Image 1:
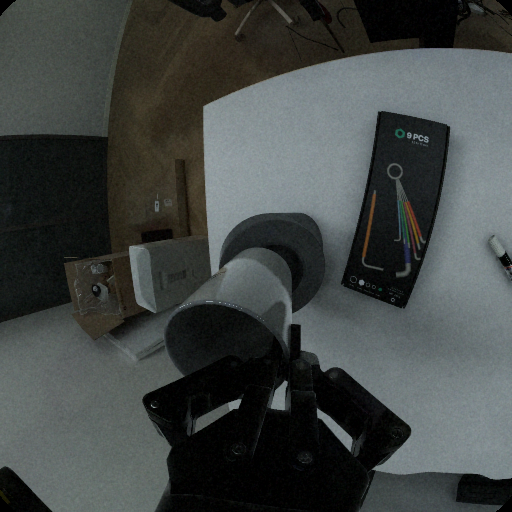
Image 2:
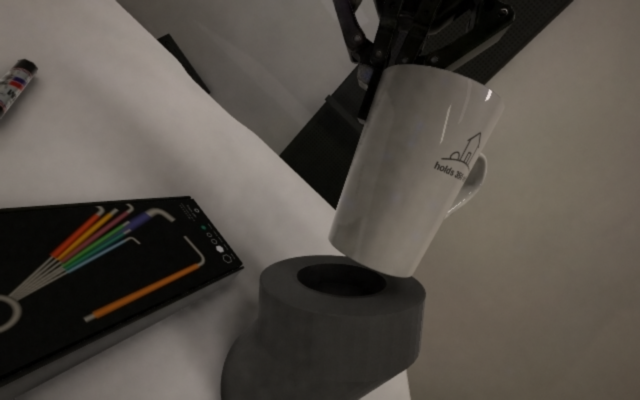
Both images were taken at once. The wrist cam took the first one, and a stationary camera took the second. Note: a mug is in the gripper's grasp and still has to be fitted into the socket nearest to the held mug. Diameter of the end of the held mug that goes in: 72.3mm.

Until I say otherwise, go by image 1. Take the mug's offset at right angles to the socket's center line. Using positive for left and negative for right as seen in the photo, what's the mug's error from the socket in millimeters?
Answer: +17 mm

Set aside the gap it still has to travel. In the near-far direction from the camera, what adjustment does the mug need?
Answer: Move it farther from the camera.

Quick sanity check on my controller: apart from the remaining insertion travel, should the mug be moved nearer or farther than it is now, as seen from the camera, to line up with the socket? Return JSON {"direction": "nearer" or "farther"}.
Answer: {"direction": "farther"}

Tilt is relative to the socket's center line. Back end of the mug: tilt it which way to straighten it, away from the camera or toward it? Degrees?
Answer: Away from the camera, 8°

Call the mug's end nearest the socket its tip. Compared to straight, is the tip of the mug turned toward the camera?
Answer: No

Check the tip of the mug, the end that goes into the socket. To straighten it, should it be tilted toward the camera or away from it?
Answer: Toward the camera

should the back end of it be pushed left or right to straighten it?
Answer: right

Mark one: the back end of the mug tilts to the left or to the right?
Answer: left

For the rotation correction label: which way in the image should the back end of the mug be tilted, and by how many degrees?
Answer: Right, 16°
